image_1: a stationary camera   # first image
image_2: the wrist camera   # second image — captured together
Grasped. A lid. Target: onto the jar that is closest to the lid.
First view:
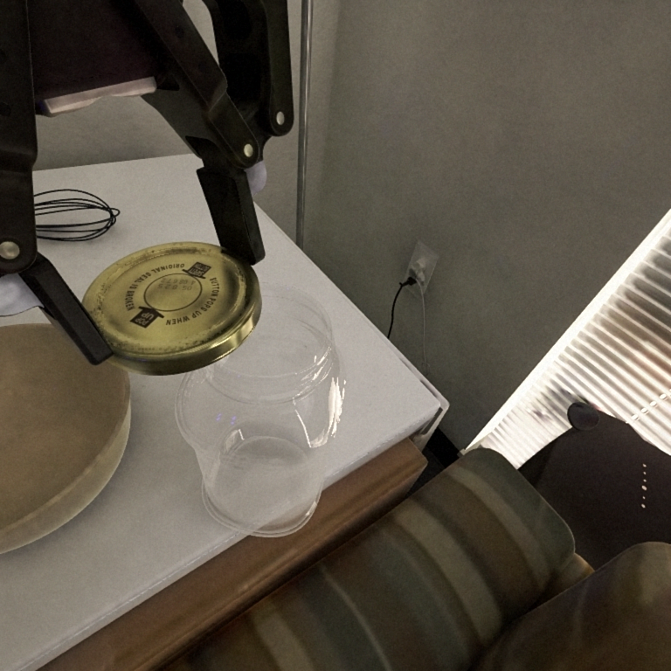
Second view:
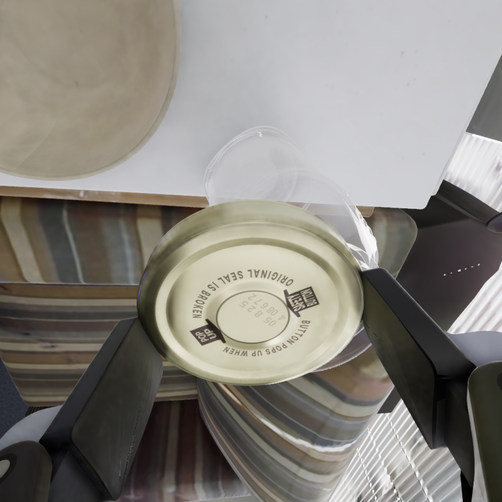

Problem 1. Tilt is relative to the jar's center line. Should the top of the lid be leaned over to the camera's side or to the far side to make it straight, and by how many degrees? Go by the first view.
To the far side, 2 degrees.

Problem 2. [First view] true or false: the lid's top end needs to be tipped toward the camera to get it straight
false

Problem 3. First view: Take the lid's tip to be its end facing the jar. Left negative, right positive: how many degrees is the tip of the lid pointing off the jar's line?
5°

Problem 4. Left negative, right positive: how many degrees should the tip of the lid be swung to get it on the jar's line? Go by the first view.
-5°

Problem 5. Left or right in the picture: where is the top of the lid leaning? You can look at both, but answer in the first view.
Left

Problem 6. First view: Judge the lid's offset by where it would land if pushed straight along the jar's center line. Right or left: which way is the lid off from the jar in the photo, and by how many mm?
Left, 34.0 mm
